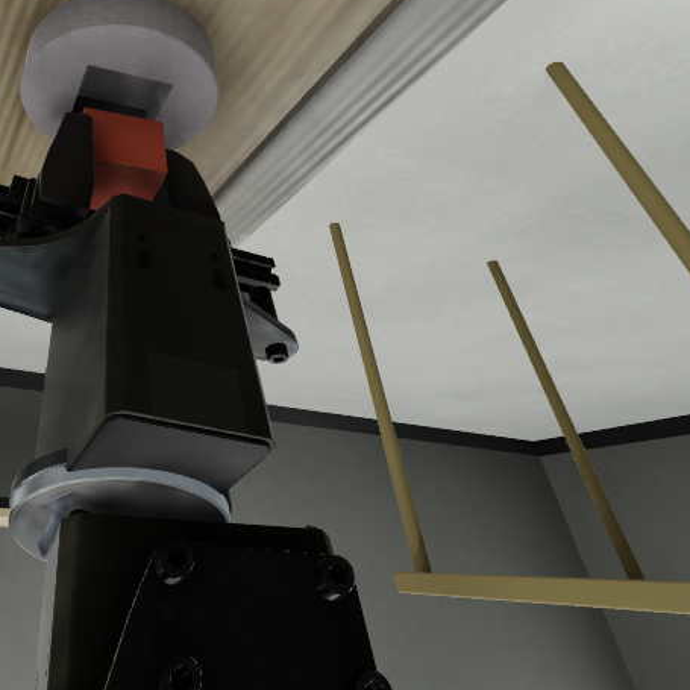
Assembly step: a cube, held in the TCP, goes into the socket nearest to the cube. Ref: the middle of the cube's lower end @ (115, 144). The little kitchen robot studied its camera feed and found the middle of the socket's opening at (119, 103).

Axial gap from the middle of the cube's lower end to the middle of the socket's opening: 9.9 mm
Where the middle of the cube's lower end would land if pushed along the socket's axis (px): (116, 124)
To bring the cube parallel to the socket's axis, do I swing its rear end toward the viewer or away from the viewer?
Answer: Away
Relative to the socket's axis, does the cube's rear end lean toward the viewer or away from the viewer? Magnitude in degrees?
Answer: Toward, 15°
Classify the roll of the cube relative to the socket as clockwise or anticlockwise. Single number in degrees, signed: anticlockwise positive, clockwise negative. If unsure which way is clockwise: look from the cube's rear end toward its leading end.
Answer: +4
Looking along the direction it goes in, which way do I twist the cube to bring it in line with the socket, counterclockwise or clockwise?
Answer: Twist it 4° clockwise.
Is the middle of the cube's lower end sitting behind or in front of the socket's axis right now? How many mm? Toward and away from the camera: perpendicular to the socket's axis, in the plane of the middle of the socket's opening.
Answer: Behind, 12.4 mm
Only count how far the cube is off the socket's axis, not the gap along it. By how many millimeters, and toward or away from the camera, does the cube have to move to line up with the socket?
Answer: 12.4 mm toward the camera.
